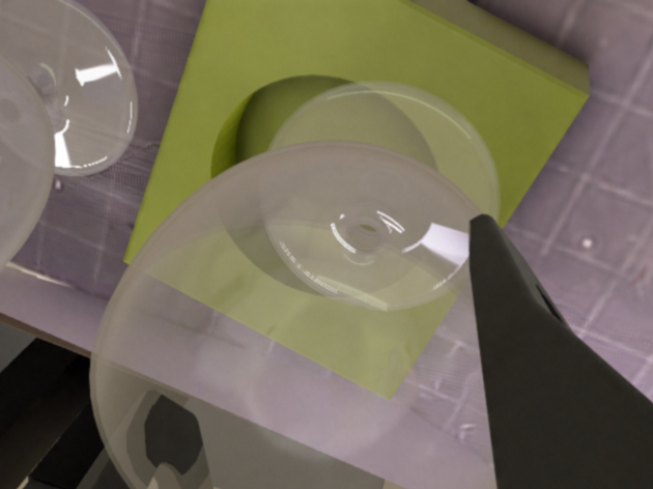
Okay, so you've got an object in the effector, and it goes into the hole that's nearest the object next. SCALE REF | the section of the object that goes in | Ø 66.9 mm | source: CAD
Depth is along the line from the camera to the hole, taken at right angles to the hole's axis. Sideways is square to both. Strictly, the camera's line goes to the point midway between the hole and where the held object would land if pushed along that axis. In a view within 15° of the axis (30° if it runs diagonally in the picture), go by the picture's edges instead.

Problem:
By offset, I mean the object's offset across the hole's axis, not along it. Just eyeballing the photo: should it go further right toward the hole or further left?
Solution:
It should go further left.
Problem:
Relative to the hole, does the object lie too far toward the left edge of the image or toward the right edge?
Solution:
It lies too far toward the right edge.
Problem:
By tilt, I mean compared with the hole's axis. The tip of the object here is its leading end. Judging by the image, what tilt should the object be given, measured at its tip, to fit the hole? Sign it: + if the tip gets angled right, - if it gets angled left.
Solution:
2.5°
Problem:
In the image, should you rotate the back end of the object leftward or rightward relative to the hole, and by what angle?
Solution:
Leftward, 2.5°
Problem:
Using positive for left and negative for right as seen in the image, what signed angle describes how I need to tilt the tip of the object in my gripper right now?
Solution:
-2.5°
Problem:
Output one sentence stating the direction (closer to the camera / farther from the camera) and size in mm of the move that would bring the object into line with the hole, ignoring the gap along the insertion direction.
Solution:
Move it 15.2 mm farther from the camera.
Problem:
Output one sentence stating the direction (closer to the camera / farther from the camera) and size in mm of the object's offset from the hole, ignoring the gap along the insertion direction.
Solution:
The object is 15.2 mm closer to the camera.
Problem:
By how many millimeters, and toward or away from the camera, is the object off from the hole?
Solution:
15.2 mm toward the camera.
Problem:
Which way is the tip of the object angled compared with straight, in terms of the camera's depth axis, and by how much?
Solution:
Away from the camera, 6.2°
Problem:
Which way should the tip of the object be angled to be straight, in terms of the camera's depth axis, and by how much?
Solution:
Toward the camera, 6.2°
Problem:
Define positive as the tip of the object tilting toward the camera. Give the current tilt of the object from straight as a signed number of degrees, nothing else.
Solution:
-6.2
